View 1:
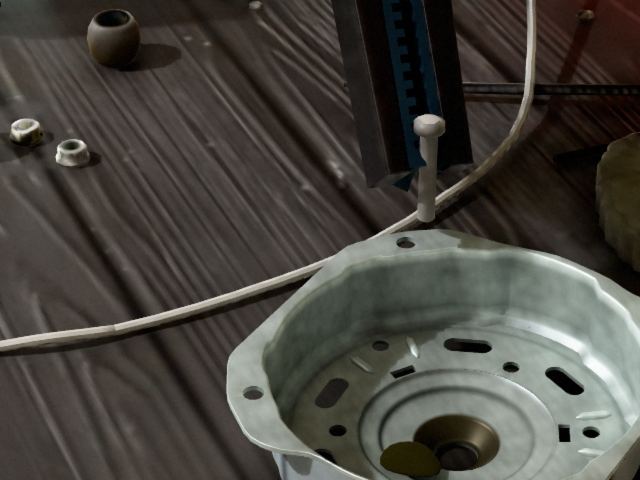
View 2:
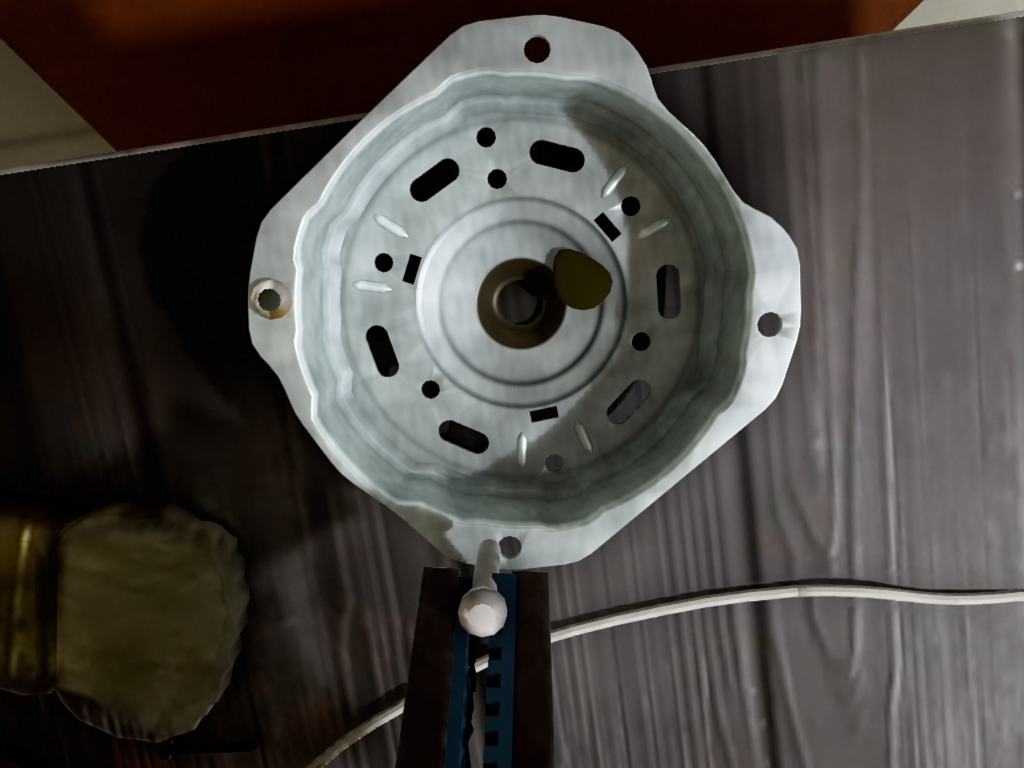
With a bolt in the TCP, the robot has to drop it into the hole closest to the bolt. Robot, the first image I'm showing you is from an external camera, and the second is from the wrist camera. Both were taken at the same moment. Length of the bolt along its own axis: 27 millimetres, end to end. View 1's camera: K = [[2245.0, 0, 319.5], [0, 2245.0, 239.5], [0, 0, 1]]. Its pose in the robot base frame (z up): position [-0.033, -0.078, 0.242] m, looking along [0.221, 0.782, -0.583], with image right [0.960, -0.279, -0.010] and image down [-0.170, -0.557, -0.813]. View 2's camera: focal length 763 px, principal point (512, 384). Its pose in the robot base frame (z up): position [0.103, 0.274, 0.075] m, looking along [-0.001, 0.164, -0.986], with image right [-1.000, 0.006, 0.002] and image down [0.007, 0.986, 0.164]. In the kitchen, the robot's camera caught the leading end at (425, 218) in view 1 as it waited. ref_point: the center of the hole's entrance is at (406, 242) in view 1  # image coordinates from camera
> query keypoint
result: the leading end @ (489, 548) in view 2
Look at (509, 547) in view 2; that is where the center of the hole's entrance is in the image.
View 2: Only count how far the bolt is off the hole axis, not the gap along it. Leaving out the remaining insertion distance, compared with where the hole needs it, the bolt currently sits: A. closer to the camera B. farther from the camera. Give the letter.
A
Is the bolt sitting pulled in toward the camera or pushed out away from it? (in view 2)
Pulled in toward the camera, 2.9 mm.
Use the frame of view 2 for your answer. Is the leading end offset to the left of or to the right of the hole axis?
Left
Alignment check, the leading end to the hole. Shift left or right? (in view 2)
Right
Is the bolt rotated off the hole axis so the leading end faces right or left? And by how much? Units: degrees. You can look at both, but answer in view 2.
1 degree right
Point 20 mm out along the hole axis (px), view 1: (407, 172)
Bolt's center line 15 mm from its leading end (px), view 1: (427, 165)
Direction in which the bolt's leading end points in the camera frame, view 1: [0.00, 0.81, 0.58]
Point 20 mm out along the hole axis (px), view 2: (509, 592)
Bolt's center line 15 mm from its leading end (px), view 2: (485, 582)
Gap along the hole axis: 8.2 mm
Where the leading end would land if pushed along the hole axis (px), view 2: (490, 532)
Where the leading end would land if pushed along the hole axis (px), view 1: (425, 247)
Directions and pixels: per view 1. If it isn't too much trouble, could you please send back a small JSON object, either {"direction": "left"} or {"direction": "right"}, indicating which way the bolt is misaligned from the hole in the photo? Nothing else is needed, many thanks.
{"direction": "right"}
